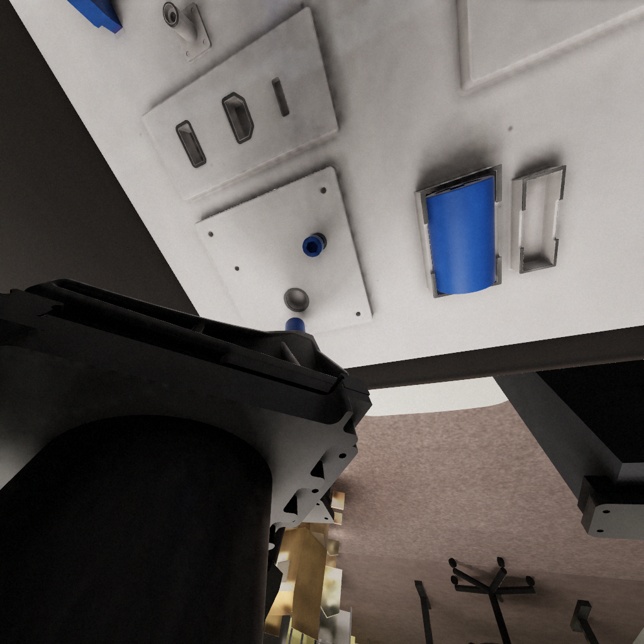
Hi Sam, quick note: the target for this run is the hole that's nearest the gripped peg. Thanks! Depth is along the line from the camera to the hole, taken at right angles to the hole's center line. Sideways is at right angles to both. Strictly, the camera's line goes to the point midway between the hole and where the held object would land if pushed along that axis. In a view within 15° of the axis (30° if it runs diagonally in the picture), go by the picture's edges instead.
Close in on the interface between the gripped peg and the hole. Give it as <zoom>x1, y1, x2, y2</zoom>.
<zoom>240, 280, 340, 380</zoom>
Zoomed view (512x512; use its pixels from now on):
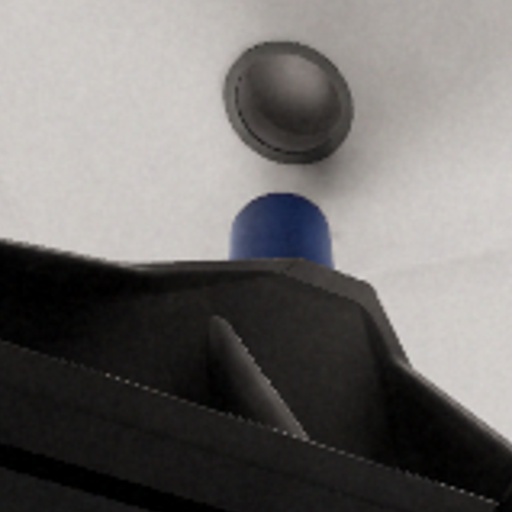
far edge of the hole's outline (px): (263, 144)
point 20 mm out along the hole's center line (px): (250, 158)
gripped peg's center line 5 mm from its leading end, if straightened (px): (271, 251)
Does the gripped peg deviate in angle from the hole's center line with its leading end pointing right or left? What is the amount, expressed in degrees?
left, 13.3°
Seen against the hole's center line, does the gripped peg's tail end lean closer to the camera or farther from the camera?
closer
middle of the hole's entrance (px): (287, 104)
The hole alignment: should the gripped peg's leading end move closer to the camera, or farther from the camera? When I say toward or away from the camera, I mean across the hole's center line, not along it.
closer
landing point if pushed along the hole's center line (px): (297, 206)
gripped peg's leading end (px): (280, 236)
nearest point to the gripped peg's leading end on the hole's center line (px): (269, 131)
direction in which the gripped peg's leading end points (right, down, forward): [-0.12, -0.44, 0.89]
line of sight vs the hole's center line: 28.2°
